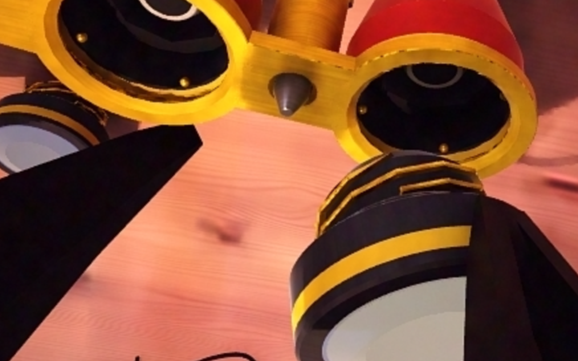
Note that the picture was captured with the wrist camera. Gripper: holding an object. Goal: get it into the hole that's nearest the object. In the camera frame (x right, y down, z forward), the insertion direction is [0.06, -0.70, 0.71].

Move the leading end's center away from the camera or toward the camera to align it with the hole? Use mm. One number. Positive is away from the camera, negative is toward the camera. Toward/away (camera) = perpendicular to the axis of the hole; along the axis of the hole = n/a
4

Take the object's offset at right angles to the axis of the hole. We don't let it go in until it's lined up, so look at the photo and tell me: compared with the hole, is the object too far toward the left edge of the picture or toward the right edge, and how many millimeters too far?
Toward the left edge, 8 mm

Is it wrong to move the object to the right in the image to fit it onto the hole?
No

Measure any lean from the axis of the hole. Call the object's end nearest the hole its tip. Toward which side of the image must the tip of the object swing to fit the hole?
Right
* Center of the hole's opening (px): (432, 124)
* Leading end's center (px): (395, 187)
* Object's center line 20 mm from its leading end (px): (413, 264)
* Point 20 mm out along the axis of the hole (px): (429, 188)

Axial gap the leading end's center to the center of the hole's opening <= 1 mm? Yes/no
No
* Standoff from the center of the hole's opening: 24 mm
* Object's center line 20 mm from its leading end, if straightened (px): (388, 266)
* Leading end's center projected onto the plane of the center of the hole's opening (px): (402, 111)
